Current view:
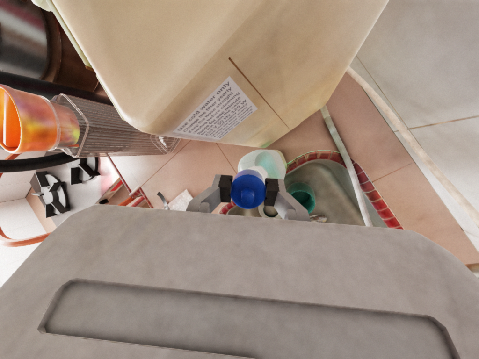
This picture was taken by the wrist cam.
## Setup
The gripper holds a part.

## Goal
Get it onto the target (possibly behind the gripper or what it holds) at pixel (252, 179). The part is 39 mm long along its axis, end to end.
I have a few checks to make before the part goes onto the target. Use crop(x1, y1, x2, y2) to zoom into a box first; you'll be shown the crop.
crop(180, 140, 280, 240)
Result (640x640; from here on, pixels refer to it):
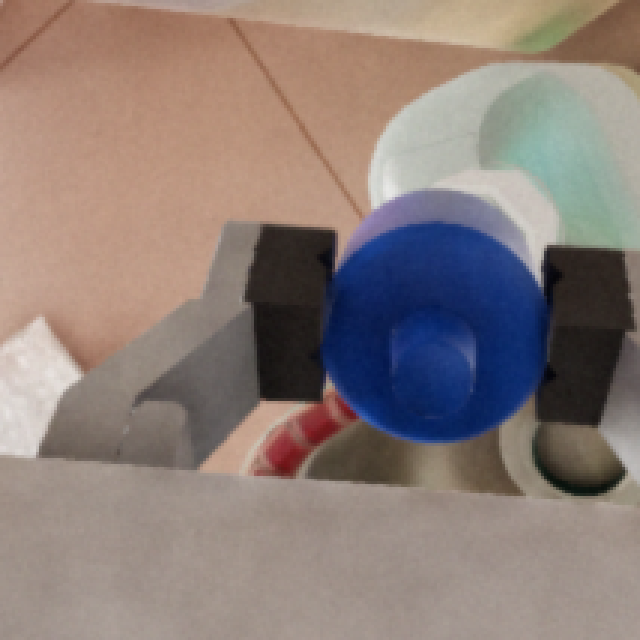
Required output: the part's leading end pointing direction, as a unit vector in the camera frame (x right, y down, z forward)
[0.07, -0.25, 0.97]
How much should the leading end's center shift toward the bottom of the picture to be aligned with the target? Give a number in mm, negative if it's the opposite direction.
-3
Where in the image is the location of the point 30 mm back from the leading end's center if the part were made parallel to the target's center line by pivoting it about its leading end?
[369, 336]
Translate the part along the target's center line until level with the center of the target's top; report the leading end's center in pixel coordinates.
[448, 275]
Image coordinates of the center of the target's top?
[462, 256]
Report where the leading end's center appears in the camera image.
[436, 284]
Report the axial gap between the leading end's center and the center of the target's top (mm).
7 mm
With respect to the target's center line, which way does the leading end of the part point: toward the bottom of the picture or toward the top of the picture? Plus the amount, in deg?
Up, 3.9 deg
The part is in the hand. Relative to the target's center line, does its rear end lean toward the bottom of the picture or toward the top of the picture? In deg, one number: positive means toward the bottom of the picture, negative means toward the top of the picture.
3.9
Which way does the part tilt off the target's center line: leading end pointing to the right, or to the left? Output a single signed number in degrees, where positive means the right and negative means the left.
-14.6
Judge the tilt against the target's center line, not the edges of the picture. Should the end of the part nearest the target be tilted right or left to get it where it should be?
right
